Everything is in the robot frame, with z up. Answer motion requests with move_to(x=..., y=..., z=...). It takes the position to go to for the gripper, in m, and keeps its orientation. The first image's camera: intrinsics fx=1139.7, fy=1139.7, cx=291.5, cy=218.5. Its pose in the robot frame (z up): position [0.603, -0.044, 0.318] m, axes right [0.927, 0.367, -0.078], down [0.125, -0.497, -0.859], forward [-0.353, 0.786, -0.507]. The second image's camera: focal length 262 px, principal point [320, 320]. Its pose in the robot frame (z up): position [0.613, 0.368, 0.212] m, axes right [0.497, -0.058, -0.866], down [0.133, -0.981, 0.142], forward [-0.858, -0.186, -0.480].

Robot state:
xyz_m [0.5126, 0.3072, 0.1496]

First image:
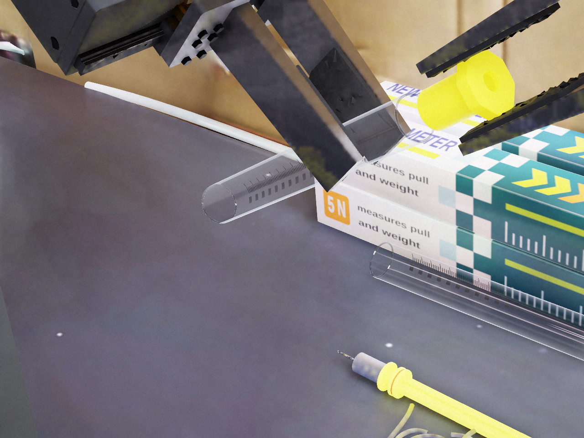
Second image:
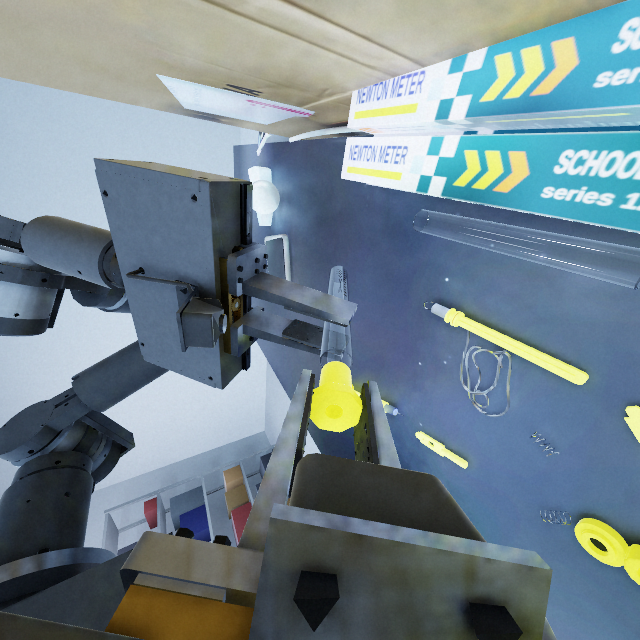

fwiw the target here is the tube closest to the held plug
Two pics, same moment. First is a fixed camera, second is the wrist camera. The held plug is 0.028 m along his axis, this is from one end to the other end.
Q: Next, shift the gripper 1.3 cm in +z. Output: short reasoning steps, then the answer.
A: Now at [0.5126, 0.3072, 0.1496]
Move by [0.0000, 0.0000, 0.0130]
x: 0.5126 + 0.0000 = 0.5126
y: 0.3072 + 0.0000 = 0.3072
z: 0.1496 + 0.0130 = 0.1626
Answer: move_to(x=0.5126, y=0.3072, z=0.1626)
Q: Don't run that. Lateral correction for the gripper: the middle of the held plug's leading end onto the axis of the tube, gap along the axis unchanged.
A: move_to(x=0.5126, y=0.3072, z=0.1496)
